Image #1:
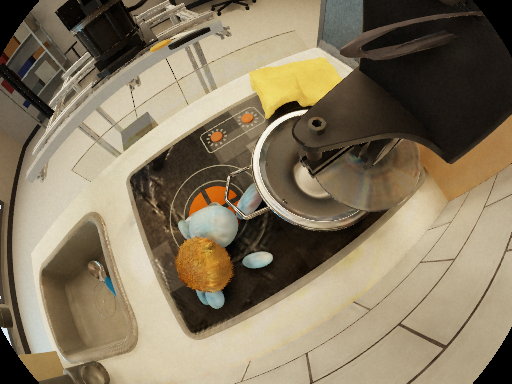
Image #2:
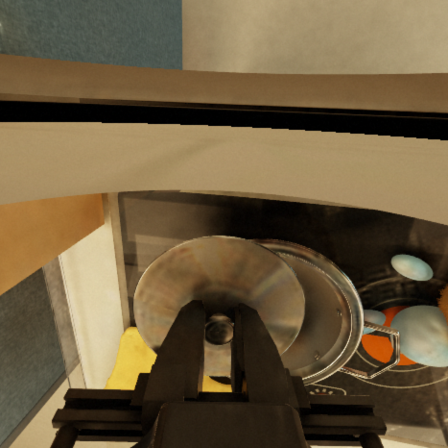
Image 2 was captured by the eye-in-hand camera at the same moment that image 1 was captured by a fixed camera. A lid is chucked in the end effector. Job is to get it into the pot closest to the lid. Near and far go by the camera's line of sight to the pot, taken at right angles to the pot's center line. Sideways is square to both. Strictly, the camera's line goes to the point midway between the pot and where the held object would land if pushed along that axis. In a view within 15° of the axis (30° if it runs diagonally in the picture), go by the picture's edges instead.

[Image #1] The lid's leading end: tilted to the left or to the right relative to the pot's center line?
Right
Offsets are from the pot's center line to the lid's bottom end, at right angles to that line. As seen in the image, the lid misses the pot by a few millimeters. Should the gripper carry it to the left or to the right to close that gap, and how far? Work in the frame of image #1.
To the left, 27 mm
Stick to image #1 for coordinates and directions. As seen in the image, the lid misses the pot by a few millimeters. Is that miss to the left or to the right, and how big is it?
To the right, 27 mm
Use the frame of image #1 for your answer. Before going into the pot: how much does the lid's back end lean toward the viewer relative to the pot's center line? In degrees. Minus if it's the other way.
9
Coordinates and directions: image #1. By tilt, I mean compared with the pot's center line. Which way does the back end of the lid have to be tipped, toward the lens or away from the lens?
Away from the lens
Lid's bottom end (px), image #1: (367, 149)
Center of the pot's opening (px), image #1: (321, 159)
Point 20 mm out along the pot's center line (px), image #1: (325, 144)
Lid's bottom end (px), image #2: (219, 313)
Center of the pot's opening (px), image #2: (264, 322)
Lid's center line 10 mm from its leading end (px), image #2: (219, 328)
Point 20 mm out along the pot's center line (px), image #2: (263, 352)
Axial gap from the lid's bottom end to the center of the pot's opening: 0.018 m
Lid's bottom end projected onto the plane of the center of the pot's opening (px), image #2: (224, 290)
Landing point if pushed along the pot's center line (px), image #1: (359, 162)
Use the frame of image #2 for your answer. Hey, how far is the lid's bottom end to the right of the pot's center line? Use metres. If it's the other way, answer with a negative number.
-0.024
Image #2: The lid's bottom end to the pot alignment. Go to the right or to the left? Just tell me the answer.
Right
